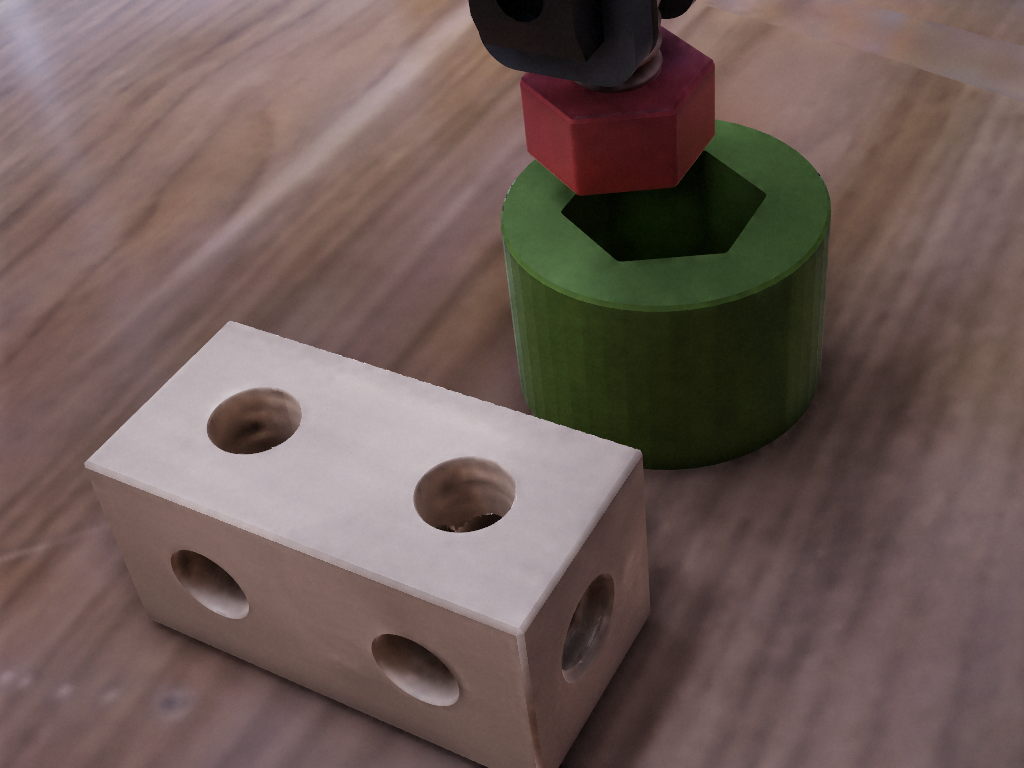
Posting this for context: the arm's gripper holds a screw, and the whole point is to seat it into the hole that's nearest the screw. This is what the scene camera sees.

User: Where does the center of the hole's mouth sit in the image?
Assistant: (663, 203)

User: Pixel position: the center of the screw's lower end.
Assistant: (620, 146)

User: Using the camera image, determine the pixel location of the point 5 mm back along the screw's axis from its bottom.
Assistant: (619, 115)

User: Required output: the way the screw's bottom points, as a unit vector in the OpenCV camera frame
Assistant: [0.10, 0.73, 0.68]

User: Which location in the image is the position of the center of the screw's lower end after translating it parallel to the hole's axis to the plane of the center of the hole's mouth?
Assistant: (623, 192)

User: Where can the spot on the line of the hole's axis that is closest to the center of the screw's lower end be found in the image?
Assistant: (661, 156)

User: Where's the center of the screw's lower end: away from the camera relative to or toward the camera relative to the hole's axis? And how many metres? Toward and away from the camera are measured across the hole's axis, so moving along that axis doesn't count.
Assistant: 0.0031 m away

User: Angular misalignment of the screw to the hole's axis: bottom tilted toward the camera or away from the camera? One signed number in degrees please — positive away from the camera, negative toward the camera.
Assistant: 1

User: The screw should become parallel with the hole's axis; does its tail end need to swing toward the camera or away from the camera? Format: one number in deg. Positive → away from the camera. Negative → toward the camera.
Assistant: 1
